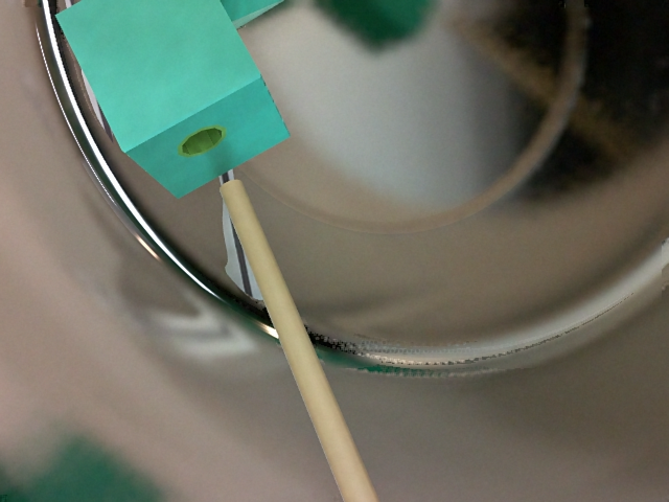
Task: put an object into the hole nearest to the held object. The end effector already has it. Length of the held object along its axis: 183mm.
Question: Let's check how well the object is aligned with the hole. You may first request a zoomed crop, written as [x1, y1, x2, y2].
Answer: [110, 40, 400, 330]
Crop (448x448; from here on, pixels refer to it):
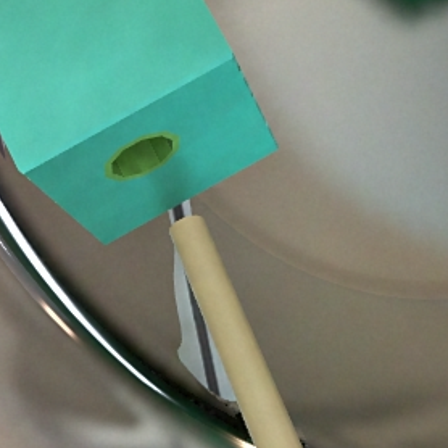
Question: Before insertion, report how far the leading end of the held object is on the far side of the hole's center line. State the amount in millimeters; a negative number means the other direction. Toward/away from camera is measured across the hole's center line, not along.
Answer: -3
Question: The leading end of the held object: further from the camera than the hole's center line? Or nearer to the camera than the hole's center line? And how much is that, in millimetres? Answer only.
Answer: Nearer, 3 mm
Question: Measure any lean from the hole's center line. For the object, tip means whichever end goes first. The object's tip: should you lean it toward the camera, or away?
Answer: toward
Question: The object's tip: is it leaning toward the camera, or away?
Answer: away
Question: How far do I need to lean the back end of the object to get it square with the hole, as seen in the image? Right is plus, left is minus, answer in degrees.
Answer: 5°
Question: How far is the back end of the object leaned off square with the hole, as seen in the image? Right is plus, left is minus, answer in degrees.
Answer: -5°
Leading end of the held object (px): (186, 225)
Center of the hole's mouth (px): (142, 156)
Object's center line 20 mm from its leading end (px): (248, 373)
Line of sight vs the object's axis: 62°
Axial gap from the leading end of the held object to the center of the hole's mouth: 12 mm
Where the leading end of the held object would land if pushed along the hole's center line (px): (143, 144)
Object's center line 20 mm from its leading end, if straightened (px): (263, 372)
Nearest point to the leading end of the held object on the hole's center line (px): (184, 236)
